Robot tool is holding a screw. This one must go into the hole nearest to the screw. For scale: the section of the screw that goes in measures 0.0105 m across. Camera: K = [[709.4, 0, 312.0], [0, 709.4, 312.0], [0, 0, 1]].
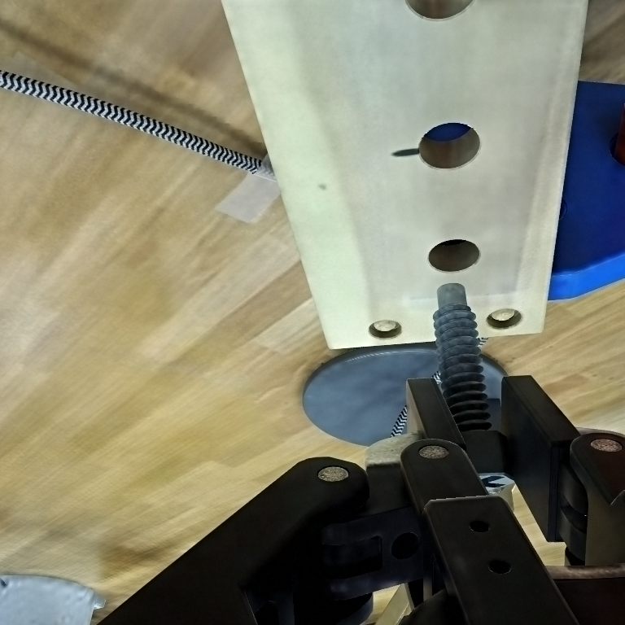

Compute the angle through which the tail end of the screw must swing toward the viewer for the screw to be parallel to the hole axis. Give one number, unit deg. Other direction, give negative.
10

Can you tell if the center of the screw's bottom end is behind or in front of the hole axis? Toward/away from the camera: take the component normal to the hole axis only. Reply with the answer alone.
in front

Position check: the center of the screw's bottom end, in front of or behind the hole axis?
in front

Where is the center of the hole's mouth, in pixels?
[453, 256]

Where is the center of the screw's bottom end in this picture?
[450, 288]

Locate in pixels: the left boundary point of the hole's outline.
[428, 259]

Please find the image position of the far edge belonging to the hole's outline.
[455, 272]

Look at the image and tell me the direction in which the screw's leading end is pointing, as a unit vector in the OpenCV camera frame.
[-0.03, -0.90, 0.43]

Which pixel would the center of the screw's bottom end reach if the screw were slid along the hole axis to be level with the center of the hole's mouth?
[446, 250]

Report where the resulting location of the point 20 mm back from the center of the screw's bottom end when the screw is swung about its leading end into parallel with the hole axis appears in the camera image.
[457, 352]

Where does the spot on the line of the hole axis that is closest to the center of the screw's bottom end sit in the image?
[458, 295]
